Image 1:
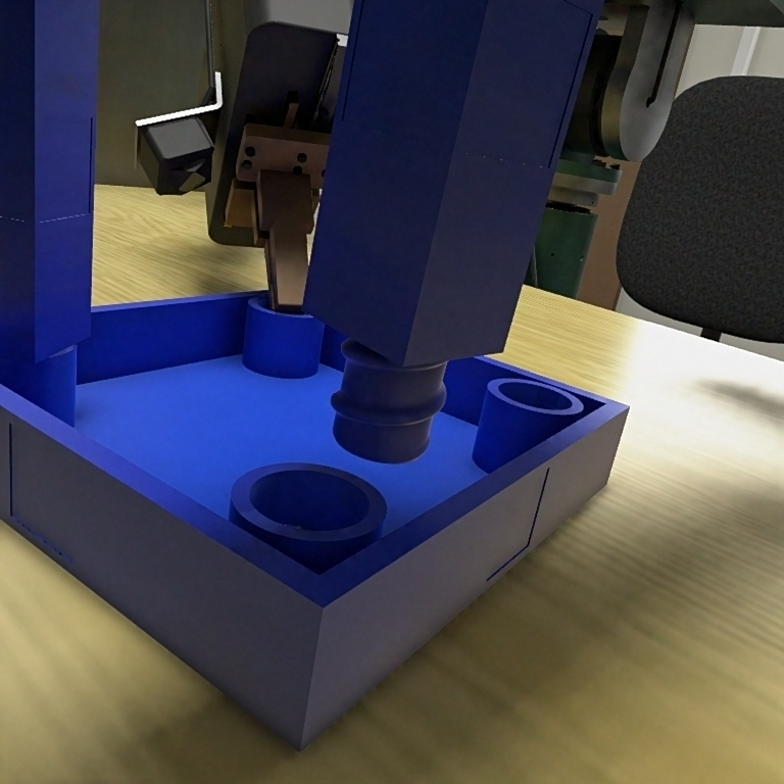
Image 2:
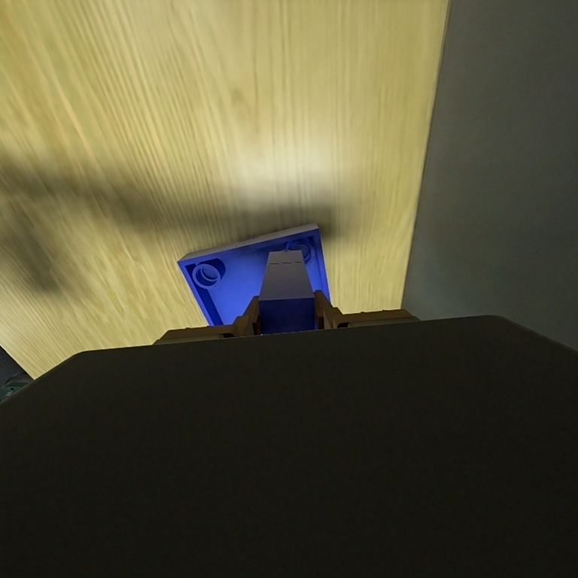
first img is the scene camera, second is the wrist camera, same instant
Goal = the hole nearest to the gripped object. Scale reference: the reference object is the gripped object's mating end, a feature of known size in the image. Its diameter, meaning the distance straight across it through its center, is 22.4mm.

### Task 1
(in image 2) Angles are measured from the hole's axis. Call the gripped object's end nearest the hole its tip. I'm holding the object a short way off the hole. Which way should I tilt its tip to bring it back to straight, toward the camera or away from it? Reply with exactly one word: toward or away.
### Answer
toward
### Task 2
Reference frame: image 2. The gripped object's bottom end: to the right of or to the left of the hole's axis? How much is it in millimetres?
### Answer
16.5 mm left
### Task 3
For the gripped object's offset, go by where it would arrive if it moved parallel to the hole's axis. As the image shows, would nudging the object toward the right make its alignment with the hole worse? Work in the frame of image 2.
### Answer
No
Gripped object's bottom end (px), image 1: (378, 441)
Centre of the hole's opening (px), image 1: (310, 498)
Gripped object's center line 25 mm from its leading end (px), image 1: (404, 332)
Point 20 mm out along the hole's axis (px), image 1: (323, 407)
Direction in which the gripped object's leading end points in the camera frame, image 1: [-0.21, 0.91, 0.37]
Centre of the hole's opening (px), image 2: (300, 255)
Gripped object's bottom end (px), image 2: (285, 258)
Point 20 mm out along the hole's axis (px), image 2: (302, 261)
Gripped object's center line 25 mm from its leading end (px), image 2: (286, 265)
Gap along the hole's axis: 9.7 mm
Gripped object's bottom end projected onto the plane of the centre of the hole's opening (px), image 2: (285, 255)
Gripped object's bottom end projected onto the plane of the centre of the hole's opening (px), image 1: (371, 482)
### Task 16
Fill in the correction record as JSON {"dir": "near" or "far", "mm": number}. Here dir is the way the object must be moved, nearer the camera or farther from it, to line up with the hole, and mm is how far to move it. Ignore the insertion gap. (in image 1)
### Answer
{"dir": "near", "mm": 11.3}
